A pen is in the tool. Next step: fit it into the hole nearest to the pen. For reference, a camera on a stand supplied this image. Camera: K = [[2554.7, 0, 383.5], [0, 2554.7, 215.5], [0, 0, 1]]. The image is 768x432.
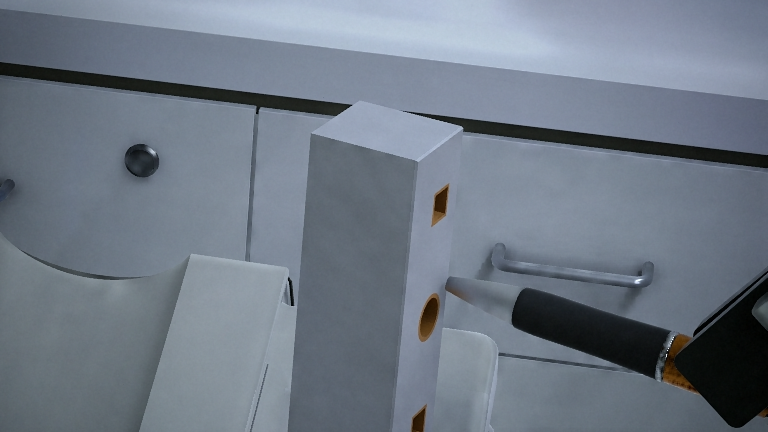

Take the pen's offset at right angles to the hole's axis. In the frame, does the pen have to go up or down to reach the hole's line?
It has to go down in the frame.
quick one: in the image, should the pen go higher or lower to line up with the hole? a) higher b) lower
b
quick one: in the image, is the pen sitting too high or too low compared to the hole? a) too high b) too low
a
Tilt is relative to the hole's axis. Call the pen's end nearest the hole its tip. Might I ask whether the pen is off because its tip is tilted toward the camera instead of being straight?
Yes
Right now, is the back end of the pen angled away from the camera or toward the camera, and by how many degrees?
Away from the camera, 4 degrees
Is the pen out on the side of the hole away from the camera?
Yes
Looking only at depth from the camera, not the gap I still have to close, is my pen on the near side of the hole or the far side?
It's on the far side.
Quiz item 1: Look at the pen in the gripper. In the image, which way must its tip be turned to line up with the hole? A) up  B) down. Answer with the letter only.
B
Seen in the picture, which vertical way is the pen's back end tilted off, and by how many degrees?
Down, 3°
